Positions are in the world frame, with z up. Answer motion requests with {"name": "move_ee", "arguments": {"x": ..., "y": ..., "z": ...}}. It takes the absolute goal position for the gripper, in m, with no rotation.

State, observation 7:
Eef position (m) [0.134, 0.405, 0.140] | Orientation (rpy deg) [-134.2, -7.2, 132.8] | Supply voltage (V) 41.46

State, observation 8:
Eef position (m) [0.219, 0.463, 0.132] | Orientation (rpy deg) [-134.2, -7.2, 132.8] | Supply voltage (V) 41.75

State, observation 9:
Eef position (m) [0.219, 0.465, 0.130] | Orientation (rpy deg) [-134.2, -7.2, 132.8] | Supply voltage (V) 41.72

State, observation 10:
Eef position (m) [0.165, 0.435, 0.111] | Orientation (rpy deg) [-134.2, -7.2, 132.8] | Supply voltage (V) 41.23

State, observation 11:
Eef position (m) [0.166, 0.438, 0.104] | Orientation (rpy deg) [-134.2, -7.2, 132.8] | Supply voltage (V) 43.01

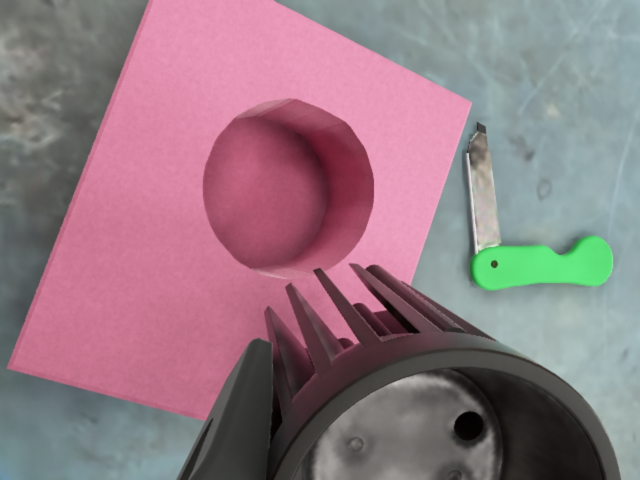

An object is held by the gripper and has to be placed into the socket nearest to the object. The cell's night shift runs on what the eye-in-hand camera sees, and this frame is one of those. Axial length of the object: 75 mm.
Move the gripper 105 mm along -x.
{"name": "move_ee", "arguments": {"x": 0.061, "y": 0.438, "z": 0.104}}
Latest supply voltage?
43.01 V
